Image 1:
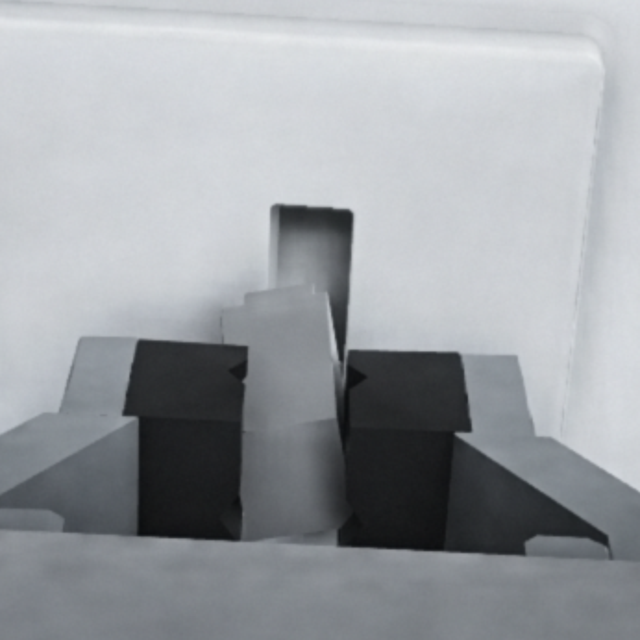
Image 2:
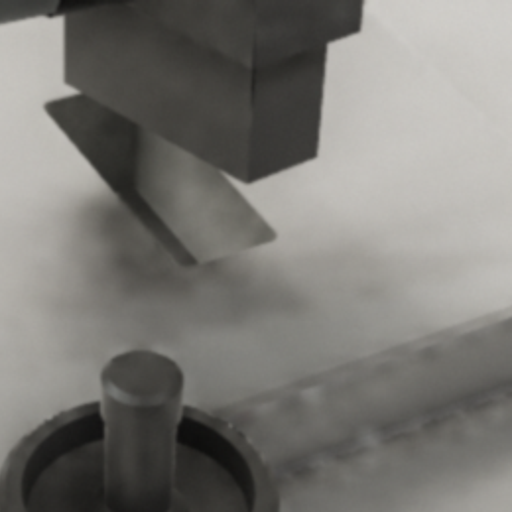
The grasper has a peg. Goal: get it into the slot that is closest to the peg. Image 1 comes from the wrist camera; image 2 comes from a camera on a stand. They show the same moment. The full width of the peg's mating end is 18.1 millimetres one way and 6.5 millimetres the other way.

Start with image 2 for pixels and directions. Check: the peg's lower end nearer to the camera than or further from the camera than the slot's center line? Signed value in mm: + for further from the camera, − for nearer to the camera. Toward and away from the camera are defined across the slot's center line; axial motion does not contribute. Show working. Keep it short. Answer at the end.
Image 2: leading end at [188, 118], slot at [157, 168]
Image 1: leading end at [294, 379], slot at [307, 306]
Let g be the gap along the axis, d the offset away from image 2's camera, and s the offset to the right in image 2
s ≈ 1.9 mm
In image 2 it looks 3.3 mm out along the axis: 0.81 g + 0.58 d = 3.3
In image 1 it looks 6.9 mm out along the axis: 0.42 g - 0.84 d + 0.35 s = 6.9
Solving: g = 6.9 mm, d = -4.0 mm
Final answer: -4.0
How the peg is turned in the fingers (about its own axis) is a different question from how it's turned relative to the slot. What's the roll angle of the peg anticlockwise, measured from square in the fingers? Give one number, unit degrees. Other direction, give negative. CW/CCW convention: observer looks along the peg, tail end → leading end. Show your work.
Across its leading end, its midline runs from [151, 131] to [223, 106]
Square in the fingers, that would run from [145, 127] to [229, 110]
So it's rolled about 12° anticlockwise
Final answer: +12
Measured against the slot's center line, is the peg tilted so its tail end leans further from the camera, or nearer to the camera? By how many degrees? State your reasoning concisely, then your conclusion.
If it were straight, the peg would be seen about 56° from end-on
It's seen about 65° from end-on
Its tail end leans 65 - 56 = 9° further from the camera, so its leading end points nearer to the camera
Final answer: Further, 9°
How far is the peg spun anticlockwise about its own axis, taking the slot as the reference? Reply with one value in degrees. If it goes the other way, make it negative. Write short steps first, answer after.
Across its leading end, its midline runs from [151, 131] to [223, 106]
Matched to the slot, that would run from [145, 127] to [229, 110]
So it's rolled about 13° anticlockwise
Final answer: +13
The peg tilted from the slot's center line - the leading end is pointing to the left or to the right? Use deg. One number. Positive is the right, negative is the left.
0
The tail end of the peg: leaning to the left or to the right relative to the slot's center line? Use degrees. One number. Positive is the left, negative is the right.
0
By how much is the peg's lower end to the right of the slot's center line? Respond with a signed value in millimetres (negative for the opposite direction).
+1.9
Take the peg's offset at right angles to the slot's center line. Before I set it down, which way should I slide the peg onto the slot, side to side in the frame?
Left
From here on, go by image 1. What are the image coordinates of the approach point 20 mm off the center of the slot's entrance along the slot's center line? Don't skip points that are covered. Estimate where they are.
[287, 401]
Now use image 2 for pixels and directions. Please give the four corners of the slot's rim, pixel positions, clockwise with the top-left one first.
[40, 103], [137, 77], [280, 237], [180, 268]
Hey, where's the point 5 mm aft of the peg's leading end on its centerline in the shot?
[191, 45]
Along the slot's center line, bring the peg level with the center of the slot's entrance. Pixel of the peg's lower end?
[183, 205]
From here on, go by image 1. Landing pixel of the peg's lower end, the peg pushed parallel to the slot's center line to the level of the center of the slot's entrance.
[301, 347]
